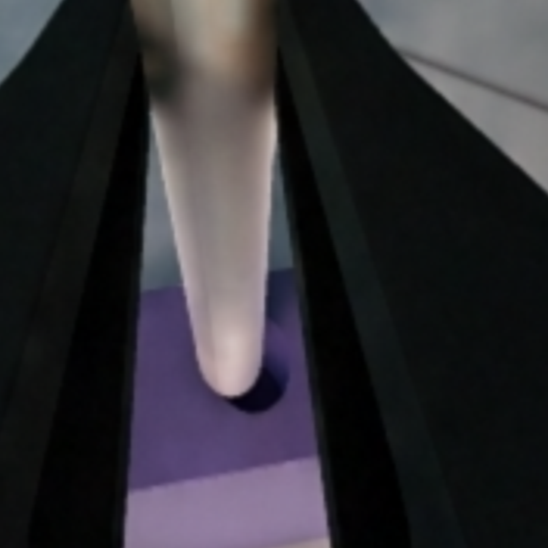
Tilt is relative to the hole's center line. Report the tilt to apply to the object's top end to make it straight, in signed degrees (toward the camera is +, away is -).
-14°
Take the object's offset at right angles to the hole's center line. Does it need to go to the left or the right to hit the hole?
right
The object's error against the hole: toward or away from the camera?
Toward
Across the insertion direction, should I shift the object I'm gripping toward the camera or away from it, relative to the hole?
I should shift it away from the camera.
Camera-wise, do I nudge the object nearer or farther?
farther
